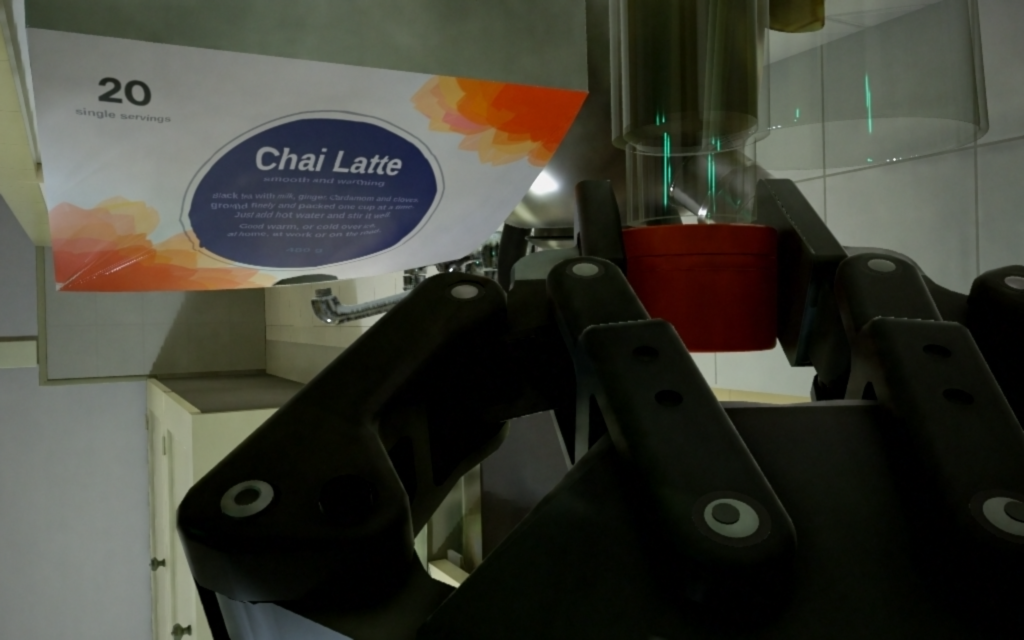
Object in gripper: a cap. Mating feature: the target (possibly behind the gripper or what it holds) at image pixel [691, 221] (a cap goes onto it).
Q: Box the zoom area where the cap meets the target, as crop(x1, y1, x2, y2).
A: crop(540, 100, 840, 400)
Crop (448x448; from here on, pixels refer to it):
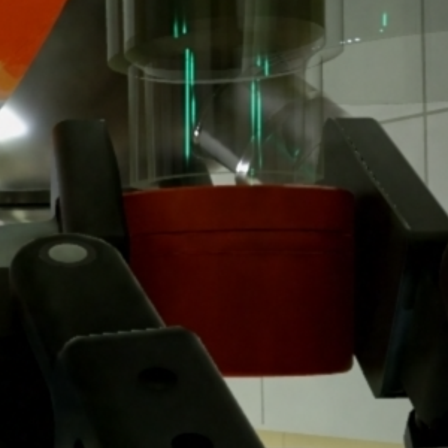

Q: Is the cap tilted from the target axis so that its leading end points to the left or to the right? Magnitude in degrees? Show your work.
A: Leading end at (225, 197)
20 mm back along its center line: (226, 352)
If it were straight, that would be at (227, 352)
The difference has a component of 1.2 px to the left
At about 7.94 px/mm, that's 1.2 / 7.94 = 0.2 mm
Its tail end leans asin(0.2 / 20) = 1° that way, so its leading end points to the right
=> Right, 1°

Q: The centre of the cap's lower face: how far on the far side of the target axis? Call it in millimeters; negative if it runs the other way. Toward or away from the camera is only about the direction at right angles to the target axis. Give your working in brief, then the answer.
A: Leading end at (225, 197), target at (225, 182)
Gap along the axis ≈ 3.1 mm
Pushed straight on, it lands at (224, 173)
Its miss has a component of 8.6 px nearer to the camera
Scale that way ≈ 0.8 px/mm
Offset = 8.6 / 0.8 = 10.7 mm
=> -10.7
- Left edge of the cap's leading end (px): (102, 201)
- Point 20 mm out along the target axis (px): (228, 327)
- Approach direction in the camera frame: [-0.02, -1.00, -0.01]
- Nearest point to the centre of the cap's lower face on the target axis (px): (226, 204)
